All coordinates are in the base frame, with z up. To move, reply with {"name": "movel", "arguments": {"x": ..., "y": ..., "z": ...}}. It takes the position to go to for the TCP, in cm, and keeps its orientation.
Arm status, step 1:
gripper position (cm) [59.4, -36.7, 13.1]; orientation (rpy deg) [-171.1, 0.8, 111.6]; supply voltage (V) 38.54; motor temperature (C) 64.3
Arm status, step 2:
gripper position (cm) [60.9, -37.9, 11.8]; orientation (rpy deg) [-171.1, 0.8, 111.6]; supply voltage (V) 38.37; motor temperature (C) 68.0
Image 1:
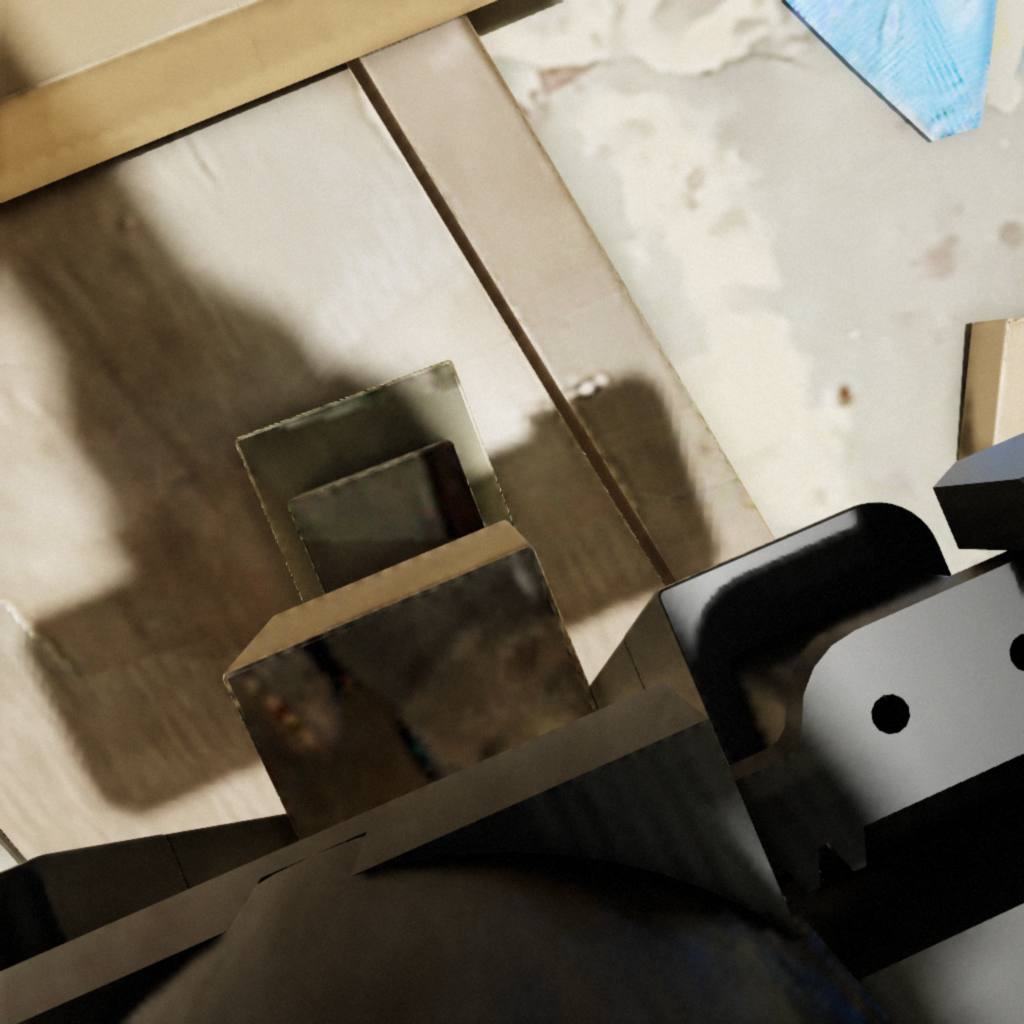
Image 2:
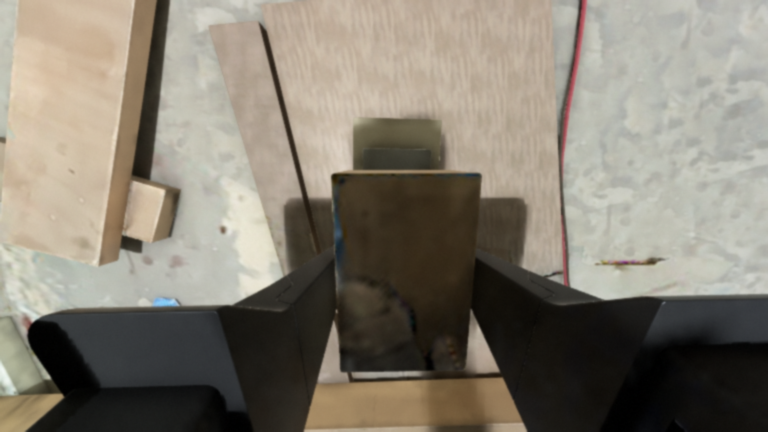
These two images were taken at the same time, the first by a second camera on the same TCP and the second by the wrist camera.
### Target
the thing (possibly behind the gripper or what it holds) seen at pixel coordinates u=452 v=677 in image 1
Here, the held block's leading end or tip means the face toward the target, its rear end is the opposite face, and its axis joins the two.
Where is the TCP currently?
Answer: [60.9, -37.9, 11.8]
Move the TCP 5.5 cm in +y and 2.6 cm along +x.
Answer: {"name": "movel", "arguments": {"x": 63.5, "y": -32.4, "z": 11.8}}
